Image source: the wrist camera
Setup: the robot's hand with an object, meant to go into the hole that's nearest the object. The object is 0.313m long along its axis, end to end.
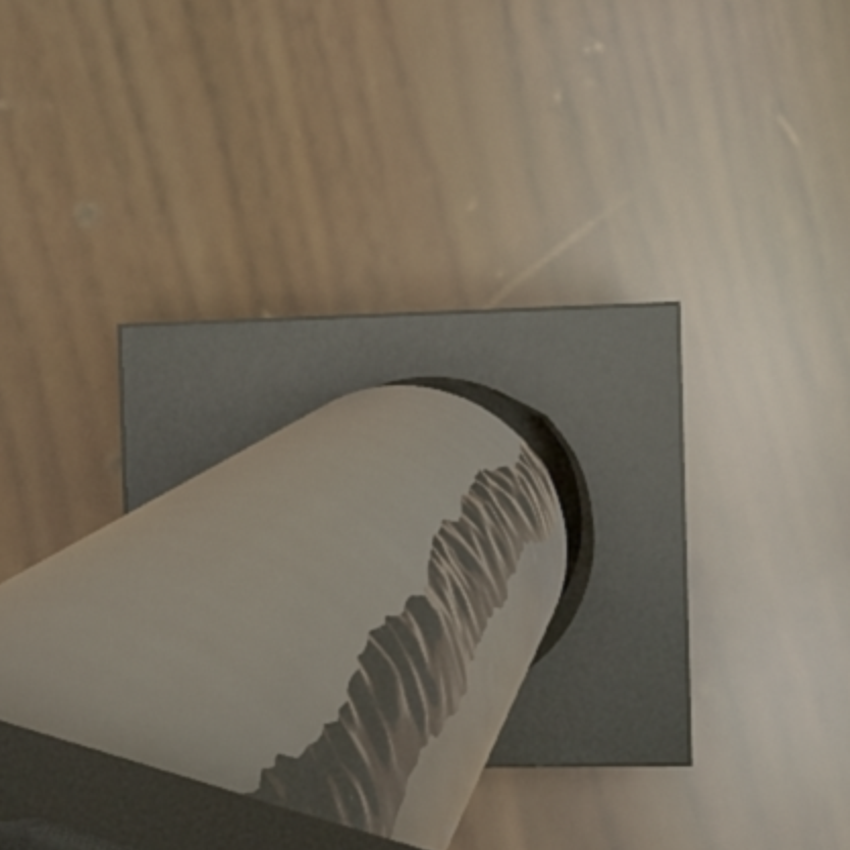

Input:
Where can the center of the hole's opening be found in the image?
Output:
[428, 539]
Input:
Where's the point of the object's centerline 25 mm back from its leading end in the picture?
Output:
[358, 593]
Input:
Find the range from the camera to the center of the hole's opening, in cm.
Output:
21.4 cm
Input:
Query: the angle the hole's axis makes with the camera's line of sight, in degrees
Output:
5°
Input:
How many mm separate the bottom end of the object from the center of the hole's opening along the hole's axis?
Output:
Hard to tell from nearly end-on: roughly 0 to 16 mm. A side view would settle it.
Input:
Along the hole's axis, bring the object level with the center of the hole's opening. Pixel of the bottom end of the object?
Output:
[407, 541]
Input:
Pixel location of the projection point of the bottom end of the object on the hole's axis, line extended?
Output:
[426, 543]
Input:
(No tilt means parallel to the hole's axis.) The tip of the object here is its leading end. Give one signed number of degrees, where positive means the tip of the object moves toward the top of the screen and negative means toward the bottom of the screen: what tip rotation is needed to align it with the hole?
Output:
-10
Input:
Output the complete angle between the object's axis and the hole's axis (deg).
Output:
13°
